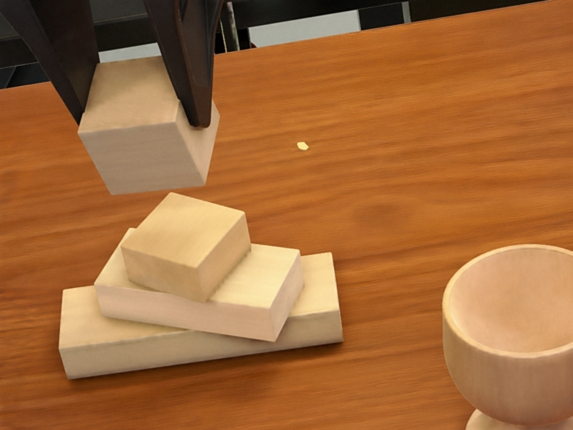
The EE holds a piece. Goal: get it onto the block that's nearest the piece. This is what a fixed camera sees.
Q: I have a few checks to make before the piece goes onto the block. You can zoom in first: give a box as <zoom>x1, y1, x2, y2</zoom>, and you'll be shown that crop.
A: <zoom>0, 40, 350, 390</zoom>
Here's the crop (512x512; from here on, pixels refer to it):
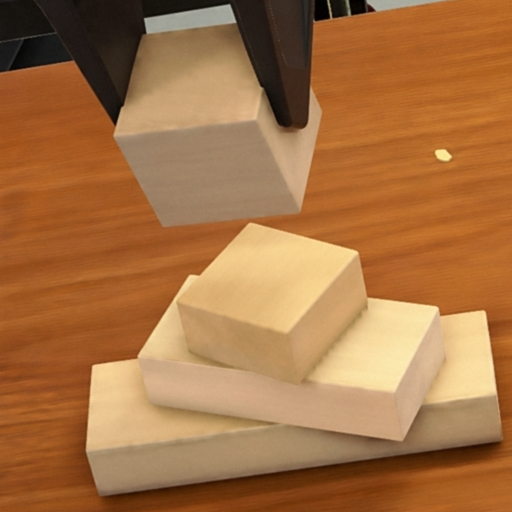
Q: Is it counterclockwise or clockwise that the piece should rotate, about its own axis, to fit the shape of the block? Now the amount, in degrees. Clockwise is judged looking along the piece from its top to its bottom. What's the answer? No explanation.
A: Clockwise, 21°
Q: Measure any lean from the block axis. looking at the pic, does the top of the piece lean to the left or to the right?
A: left
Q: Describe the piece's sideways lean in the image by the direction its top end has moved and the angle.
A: Left, 10°
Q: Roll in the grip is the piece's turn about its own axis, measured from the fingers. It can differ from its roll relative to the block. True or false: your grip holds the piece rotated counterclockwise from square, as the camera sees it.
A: False
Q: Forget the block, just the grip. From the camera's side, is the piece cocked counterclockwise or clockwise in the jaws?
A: clockwise
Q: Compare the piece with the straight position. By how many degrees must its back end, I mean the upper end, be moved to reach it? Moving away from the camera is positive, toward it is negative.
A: +7°
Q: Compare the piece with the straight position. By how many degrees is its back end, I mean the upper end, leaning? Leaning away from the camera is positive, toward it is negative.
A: -7°
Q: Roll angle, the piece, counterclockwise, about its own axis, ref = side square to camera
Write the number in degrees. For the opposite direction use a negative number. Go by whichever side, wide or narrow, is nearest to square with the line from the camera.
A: -29
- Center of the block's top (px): [267, 275]
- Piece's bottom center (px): [243, 169]
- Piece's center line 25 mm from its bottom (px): [202, 85]
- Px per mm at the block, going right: 4.7
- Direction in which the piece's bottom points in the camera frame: [0.28, 0.64, 0.71]
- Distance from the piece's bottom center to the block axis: 0.6 mm
